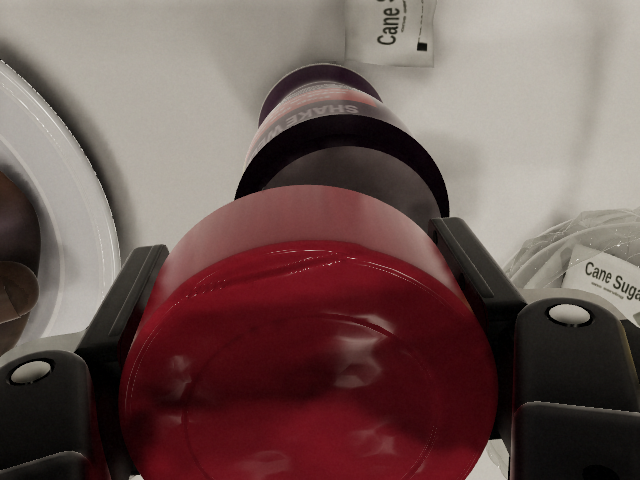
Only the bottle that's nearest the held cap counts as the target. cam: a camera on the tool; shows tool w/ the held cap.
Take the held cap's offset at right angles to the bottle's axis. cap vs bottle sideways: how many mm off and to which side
9.1 mm, left
